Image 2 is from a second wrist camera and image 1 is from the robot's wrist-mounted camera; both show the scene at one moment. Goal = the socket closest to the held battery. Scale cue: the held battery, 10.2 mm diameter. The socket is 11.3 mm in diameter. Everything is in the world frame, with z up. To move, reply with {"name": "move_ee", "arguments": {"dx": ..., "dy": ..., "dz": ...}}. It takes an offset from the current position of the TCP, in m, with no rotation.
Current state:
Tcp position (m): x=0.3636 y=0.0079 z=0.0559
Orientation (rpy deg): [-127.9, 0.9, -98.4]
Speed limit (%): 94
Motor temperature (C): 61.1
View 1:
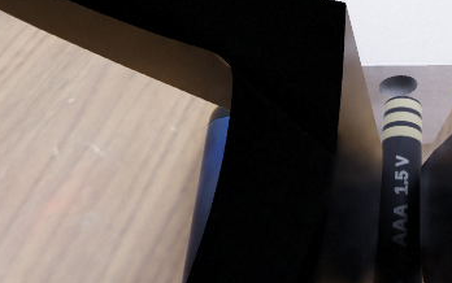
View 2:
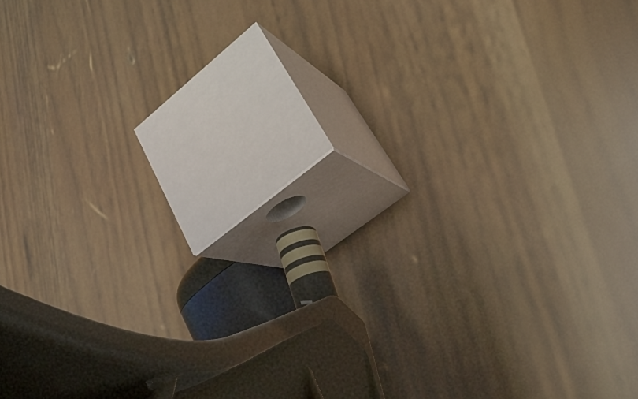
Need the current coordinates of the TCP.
x=0.3636 y=0.0079 z=0.0559
